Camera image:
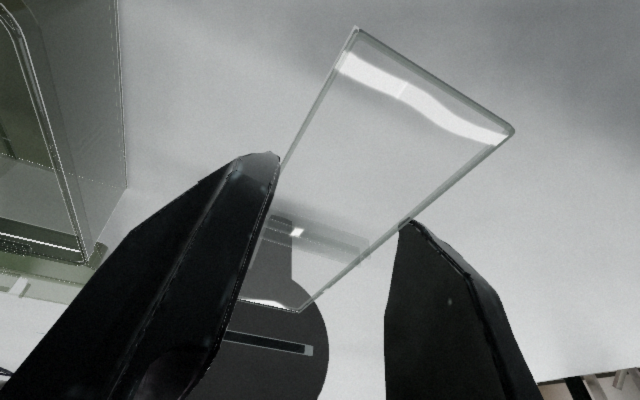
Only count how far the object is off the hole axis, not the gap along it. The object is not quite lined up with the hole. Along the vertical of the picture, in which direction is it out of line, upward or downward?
Upward
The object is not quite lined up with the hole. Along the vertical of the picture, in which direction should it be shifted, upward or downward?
Downward
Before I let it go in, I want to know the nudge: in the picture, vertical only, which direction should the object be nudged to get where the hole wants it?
Down
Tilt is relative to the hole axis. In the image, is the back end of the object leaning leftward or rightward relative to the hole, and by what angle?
Rightward, 1.9°
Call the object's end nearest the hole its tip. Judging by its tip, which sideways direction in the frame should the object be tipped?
Right
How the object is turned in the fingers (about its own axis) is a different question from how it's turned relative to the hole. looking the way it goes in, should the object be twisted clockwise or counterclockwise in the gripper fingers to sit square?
clockwise
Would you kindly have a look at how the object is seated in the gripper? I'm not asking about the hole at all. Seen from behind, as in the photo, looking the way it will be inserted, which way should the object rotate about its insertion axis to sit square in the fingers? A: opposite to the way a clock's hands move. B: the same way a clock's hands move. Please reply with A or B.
B
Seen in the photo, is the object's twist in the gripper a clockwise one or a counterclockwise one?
It's a counterclockwise twist.
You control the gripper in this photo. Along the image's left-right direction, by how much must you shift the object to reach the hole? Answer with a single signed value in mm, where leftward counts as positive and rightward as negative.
-5.8 mm
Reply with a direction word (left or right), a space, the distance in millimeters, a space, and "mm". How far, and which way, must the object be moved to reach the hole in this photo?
right 5.8 mm
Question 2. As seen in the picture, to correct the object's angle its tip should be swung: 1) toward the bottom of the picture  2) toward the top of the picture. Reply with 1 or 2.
2
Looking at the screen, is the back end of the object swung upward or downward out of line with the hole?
upward
